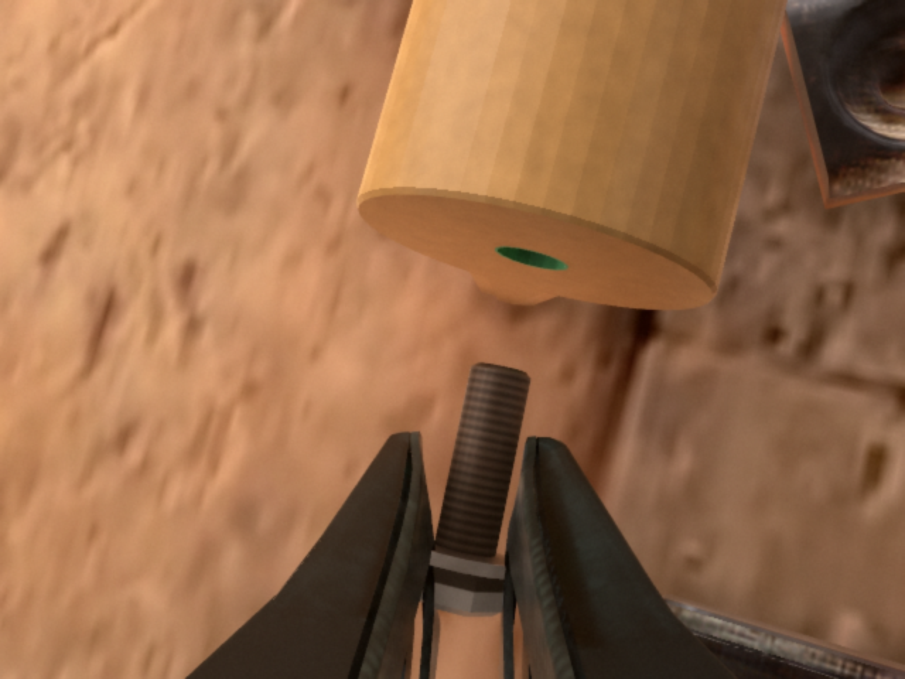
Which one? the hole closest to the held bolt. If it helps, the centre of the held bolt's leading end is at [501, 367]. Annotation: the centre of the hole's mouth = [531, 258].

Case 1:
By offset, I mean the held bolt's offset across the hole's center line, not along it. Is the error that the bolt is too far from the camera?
No
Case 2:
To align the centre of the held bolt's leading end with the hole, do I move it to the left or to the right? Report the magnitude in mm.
right, 0.1 mm
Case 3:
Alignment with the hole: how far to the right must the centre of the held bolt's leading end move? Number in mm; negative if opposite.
+0.1
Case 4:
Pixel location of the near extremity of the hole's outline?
[533, 251]
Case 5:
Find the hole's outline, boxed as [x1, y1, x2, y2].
[498, 247, 565, 269]
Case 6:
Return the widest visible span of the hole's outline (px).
69 px
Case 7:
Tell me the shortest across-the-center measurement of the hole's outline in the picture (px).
14 px
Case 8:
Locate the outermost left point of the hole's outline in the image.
[497, 249]
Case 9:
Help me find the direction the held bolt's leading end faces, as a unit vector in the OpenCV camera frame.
[0.20, -0.97, 0.10]
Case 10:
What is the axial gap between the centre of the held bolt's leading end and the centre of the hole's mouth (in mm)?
13.1 mm
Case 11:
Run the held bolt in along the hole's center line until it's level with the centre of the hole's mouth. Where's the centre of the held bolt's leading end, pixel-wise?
[531, 255]
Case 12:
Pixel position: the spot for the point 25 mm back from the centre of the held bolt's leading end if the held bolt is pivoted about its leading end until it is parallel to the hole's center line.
[443, 590]
